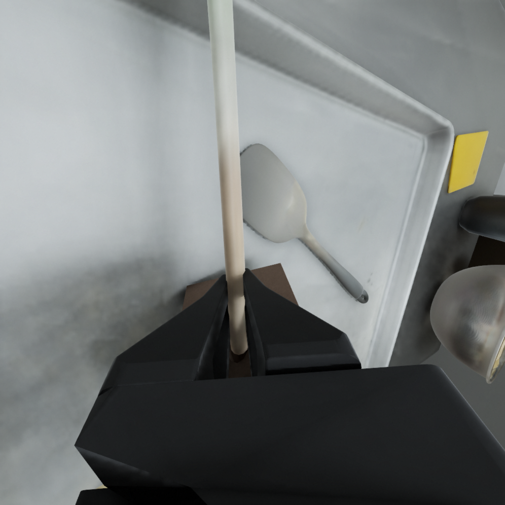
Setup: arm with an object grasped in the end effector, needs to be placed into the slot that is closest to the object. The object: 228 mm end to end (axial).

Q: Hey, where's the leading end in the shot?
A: (239, 346)
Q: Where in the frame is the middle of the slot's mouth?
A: (238, 340)
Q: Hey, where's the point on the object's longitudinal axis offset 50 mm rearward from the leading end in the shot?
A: (234, 249)
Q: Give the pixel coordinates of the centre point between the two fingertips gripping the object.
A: (236, 281)
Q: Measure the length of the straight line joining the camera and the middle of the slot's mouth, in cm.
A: 14.3 cm
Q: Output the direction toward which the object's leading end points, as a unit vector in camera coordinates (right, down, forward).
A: [0.04, 0.97, 0.25]
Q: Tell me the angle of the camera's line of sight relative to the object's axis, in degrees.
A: 56°
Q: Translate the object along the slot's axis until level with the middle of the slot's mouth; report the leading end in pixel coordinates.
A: (240, 348)
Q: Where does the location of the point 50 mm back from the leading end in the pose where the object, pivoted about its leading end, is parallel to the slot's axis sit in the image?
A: (211, 262)
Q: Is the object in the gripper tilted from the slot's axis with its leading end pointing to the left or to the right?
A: left
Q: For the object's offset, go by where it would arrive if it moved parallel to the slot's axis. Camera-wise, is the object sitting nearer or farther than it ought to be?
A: nearer
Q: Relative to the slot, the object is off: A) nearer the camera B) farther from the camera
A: A
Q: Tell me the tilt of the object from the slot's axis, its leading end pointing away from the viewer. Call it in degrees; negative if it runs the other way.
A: -11
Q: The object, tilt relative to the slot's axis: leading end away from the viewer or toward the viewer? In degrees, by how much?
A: toward, 11°
